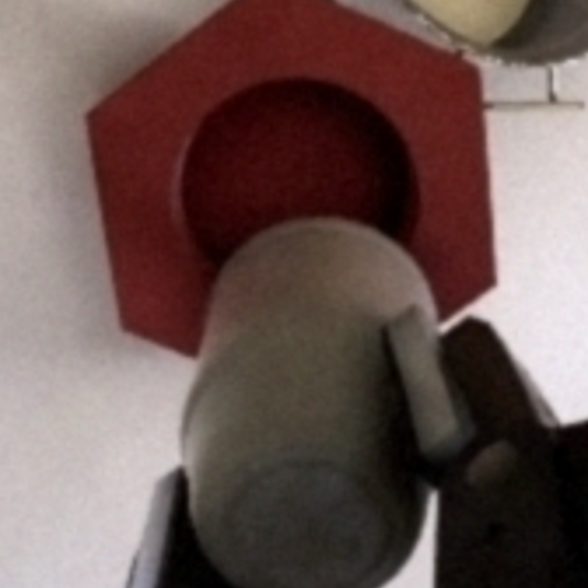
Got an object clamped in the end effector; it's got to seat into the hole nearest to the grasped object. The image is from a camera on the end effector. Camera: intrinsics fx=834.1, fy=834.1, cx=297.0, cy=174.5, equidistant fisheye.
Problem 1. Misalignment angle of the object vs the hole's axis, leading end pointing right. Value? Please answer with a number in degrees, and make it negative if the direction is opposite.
+4

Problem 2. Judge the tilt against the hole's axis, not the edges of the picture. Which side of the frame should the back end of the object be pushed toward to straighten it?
Right

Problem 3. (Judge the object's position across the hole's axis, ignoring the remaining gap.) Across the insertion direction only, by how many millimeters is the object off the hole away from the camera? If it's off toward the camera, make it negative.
+24.1 mm

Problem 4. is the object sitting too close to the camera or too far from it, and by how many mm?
too far from the camera, 24.1 mm

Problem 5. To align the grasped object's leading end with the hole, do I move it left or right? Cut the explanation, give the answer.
left

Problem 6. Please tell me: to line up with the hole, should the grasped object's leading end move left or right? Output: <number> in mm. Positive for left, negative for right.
+2.7

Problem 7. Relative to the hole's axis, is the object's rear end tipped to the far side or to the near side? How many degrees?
1 deg to the near side

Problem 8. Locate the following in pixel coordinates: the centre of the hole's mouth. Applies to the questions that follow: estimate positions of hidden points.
(295, 203)

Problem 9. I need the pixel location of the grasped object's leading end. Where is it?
(321, 327)

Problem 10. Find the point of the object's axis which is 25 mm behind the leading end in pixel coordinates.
(317, 377)

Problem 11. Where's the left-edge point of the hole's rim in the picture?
(172, 214)

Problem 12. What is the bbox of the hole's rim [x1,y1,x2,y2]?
[171, 78, 418, 320]

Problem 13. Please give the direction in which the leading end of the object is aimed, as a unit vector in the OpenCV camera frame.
[0.05, -0.16, 0.99]

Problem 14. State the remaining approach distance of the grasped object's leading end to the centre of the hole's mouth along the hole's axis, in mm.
Can't tell exactly when looking along the axis: roughly 0 to 12 mm. A look from the side would settle it.

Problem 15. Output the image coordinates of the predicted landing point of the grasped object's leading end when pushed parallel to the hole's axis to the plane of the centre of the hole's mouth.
(320, 317)
